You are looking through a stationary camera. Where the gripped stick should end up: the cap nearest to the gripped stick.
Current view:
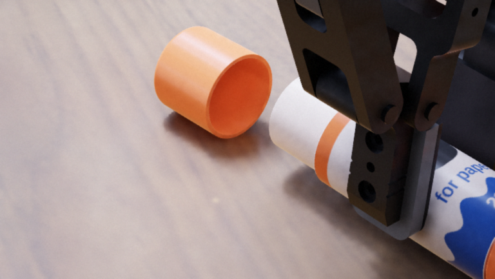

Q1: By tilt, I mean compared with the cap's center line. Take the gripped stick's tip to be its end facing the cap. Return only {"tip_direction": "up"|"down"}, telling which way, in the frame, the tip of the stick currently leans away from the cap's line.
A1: {"tip_direction": "up"}
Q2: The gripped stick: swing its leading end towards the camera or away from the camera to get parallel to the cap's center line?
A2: away
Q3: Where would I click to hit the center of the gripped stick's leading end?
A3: (298, 110)
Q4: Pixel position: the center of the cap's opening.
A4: (239, 96)
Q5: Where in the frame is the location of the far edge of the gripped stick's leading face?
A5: (318, 121)
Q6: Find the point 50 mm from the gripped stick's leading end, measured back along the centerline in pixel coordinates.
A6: (424, 188)
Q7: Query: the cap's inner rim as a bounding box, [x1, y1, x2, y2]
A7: [209, 58, 269, 134]
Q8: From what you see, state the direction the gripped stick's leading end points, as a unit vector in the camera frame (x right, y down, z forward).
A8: [-0.69, -0.45, 0.57]
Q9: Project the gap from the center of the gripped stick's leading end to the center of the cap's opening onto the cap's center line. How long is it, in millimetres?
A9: 22.4 mm
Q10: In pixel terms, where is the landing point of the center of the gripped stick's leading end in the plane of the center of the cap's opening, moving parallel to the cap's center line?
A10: (246, 81)
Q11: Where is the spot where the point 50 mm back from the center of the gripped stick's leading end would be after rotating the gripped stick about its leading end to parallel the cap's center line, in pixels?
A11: (424, 180)
